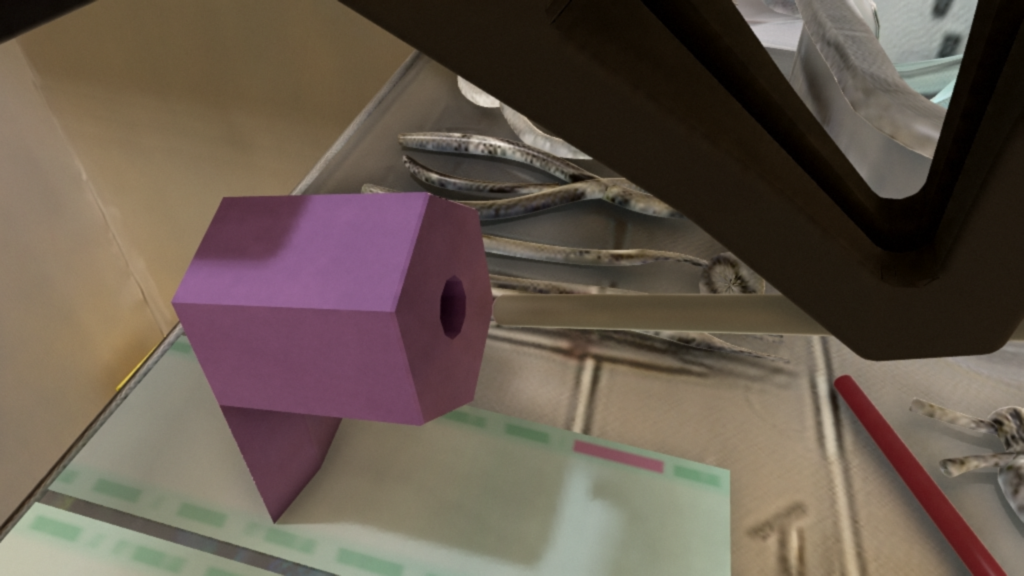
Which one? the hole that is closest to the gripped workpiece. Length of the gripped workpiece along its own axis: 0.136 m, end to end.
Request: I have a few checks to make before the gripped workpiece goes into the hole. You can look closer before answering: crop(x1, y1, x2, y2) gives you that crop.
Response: crop(420, 140, 720, 440)
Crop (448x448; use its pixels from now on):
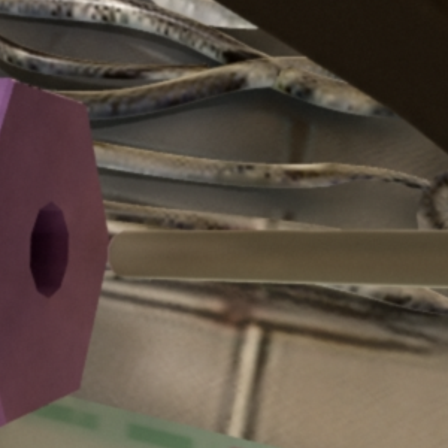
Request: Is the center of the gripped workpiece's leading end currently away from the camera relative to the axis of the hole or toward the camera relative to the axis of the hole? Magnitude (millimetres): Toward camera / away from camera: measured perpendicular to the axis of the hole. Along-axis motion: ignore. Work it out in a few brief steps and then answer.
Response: Leading end at (117, 254), hole at (50, 249)
Gap along the axis ≈ 7.2 mm
Pushed straight in, it lands at (58, 251)
Its miss has a component of 8.7 px away from the camera
Scale that way ≈ 3.41 px/mm
Offset = 8.7 / 3.41 = 2.6 mm
Final answer: away, 2.6 mm
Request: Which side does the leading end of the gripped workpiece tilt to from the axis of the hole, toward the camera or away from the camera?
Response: away
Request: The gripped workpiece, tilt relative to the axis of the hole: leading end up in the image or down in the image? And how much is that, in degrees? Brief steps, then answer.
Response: Leading end at (117, 254)
30 mm back along its center line: (381, 258)
If it were straight, that would be at (389, 264)
The difference has a component of 6.1 px up in the image
At about 9.87 px/mm, that's 6.1 / 9.87 = 0.6 mm
Its back end leans asin(0.6 / 30) = 1° that way, so its leading end points down in the image
Final answer: down, 1°
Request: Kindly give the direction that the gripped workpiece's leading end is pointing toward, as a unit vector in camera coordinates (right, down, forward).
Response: [-0.88, 0.00, 0.48]
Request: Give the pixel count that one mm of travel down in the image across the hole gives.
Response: 8.8
